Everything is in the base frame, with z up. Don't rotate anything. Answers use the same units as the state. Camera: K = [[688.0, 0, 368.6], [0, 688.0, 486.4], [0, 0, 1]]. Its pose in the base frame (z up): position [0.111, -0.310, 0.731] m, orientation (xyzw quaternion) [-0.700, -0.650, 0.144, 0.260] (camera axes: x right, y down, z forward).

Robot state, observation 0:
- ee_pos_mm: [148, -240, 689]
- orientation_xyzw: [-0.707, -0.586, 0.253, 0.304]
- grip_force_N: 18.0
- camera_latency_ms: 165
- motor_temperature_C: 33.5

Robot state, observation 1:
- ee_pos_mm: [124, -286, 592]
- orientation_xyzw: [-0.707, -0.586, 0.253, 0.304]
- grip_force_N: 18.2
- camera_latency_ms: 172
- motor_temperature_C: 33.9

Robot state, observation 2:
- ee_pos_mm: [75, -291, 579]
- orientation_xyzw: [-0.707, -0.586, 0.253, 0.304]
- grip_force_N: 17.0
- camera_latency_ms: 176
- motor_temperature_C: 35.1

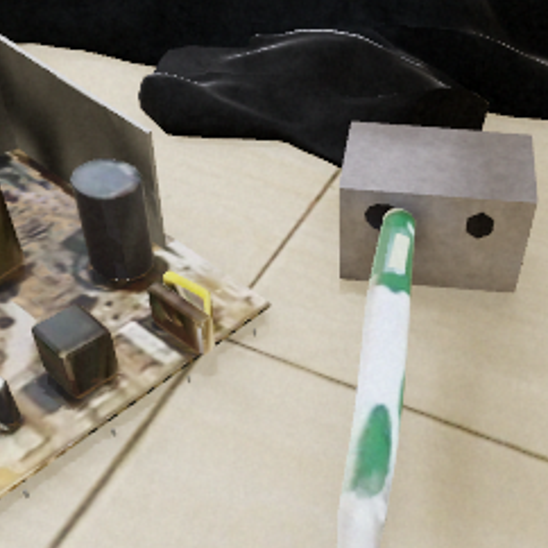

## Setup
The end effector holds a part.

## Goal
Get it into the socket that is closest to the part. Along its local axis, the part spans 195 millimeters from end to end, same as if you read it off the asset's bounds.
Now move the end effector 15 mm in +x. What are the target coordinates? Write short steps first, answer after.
Now at [75, -291, 579]
Move by [15, 0, 0]
x: 75 + 15 = 90
y: -291 + 0 = -291
z: 579 + 0 = 579
Final answer: [90, -291, 579]

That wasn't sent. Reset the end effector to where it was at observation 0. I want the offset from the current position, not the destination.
[73, 51, 110]

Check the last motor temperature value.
35.1 C
